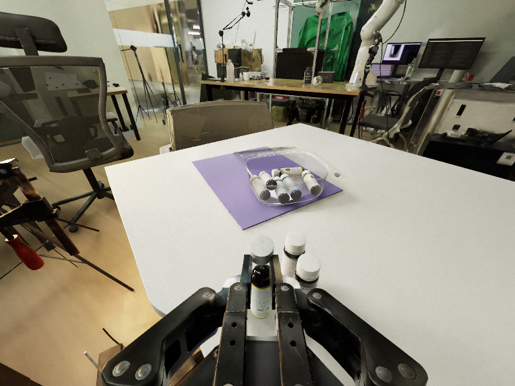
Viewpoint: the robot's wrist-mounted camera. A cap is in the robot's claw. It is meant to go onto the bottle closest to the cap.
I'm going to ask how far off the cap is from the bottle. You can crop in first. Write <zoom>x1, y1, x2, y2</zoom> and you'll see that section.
<zoom>220, 200, 320, 300</zoom>
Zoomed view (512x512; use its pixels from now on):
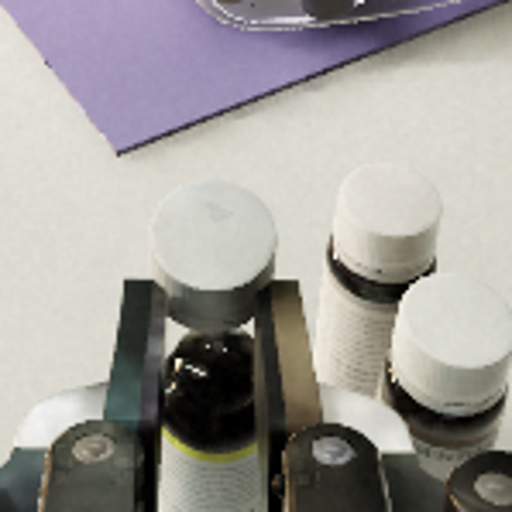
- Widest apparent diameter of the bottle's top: 87 px
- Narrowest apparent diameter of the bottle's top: 75 px
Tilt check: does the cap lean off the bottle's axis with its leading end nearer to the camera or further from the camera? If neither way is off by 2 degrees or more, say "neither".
Further
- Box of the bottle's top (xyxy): [174, 321, 261, 397]
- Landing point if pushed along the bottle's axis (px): (208, 354)
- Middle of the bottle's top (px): (218, 358)
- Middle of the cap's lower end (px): (210, 274)
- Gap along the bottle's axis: 22.1 mm
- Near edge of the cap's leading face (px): (208, 333)
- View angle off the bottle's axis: 36 degrees
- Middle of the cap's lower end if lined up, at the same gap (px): (220, 278)
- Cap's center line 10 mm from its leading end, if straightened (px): (211, 234)
